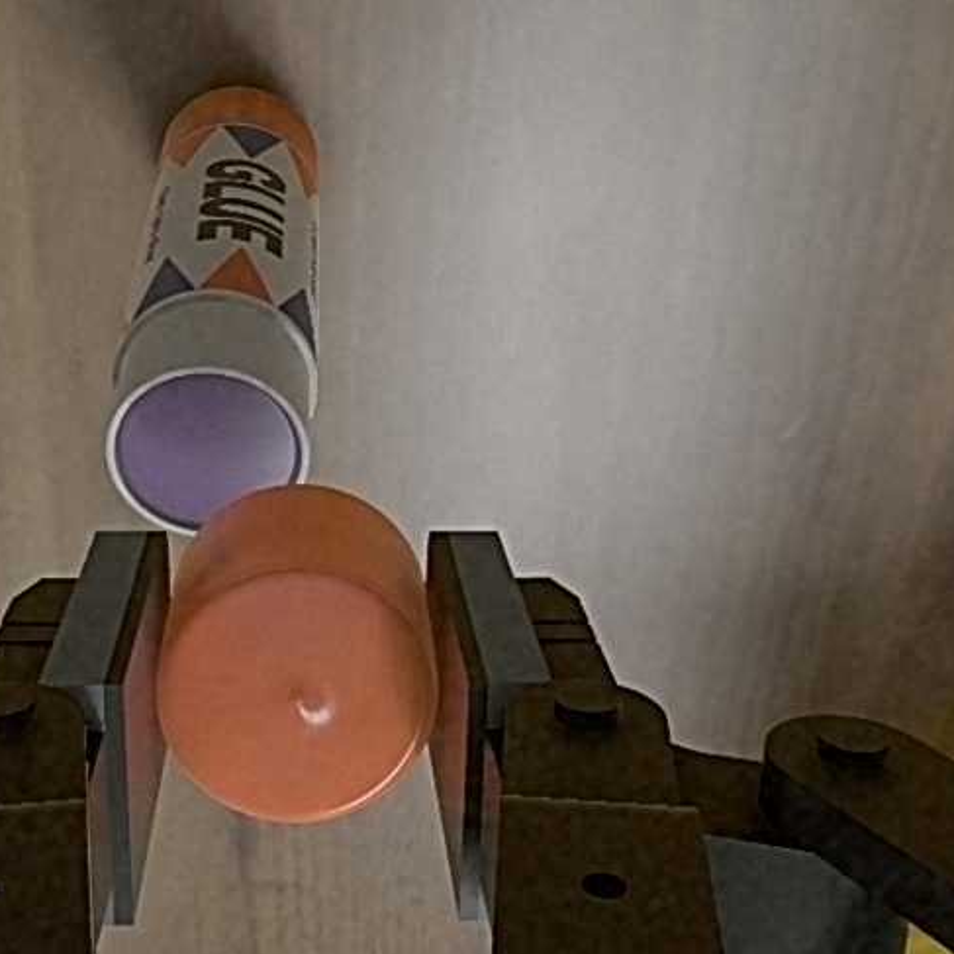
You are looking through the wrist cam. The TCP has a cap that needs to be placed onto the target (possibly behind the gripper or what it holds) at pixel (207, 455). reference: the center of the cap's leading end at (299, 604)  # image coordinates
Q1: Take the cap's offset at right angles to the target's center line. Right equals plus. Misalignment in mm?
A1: 12 mm
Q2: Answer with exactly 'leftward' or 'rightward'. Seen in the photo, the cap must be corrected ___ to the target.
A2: leftward
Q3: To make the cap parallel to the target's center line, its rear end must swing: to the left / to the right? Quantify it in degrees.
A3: 1.1° right
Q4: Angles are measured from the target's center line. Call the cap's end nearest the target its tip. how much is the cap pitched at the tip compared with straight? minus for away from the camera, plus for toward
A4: -17.1°
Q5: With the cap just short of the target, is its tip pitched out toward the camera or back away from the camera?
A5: Back away from the camera
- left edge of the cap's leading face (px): (172, 596)
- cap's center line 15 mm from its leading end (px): (298, 658)
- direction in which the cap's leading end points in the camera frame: [-0.04, -0.29, 0.96]
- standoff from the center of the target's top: 29 mm
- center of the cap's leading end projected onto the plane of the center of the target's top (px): (302, 457)
